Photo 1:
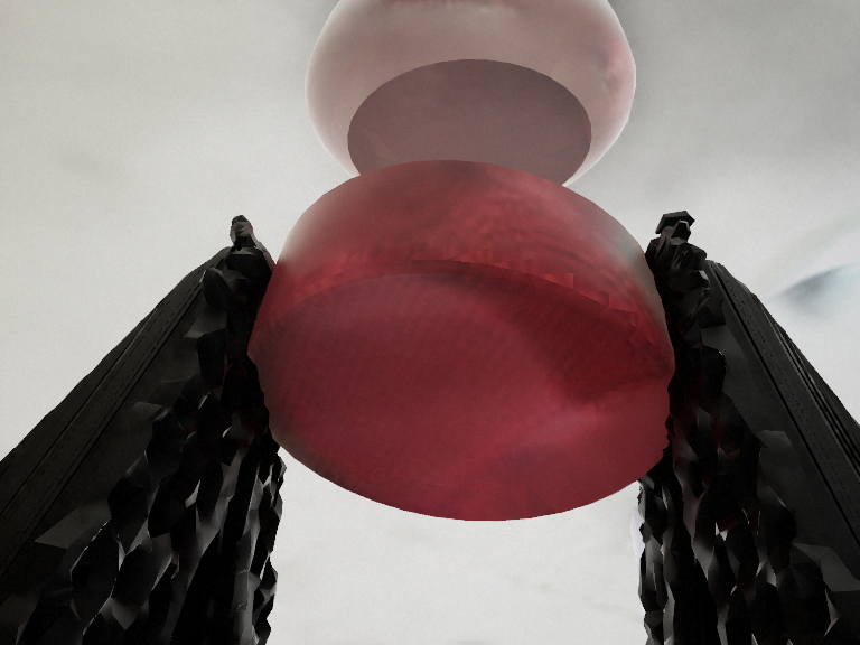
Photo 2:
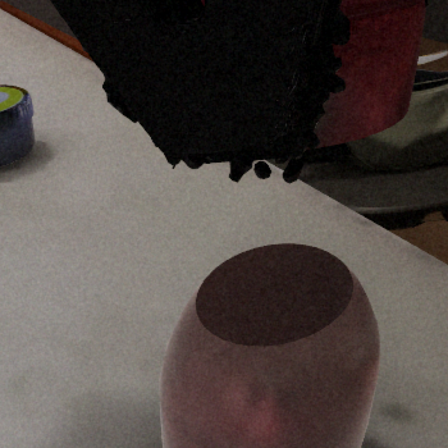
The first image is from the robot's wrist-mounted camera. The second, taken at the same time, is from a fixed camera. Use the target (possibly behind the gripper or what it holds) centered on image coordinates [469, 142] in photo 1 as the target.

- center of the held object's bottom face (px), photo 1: x=465, y=302
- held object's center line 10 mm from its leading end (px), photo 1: x=457, y=381
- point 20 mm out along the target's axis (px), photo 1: x=470, y=251
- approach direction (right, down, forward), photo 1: [0.03, -0.69, 0.72]
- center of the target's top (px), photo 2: x=272, y=290
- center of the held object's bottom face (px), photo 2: x=273, y=108
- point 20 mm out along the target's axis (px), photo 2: x=275, y=160
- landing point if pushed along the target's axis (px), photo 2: x=270, y=288
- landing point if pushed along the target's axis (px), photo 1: x=464, y=146

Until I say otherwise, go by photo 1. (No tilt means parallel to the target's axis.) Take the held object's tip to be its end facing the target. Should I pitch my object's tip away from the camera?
No.

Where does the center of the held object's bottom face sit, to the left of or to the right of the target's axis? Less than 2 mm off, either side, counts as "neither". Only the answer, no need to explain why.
neither

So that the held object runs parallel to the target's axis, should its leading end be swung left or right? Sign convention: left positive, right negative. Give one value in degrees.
4

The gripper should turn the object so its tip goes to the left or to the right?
So the tip goes to the left.

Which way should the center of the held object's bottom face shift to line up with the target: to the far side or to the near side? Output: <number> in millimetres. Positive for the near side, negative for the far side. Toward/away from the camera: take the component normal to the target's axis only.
0.5

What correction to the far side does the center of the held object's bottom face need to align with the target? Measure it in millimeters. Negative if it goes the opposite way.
-0.5

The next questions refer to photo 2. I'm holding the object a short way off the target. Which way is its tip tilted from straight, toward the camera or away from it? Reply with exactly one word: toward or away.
toward

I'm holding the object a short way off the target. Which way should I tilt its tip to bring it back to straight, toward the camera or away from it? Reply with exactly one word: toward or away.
away

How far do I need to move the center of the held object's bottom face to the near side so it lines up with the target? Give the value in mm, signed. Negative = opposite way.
0.7

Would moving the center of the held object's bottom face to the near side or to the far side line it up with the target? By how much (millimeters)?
0.7 mm to the near side
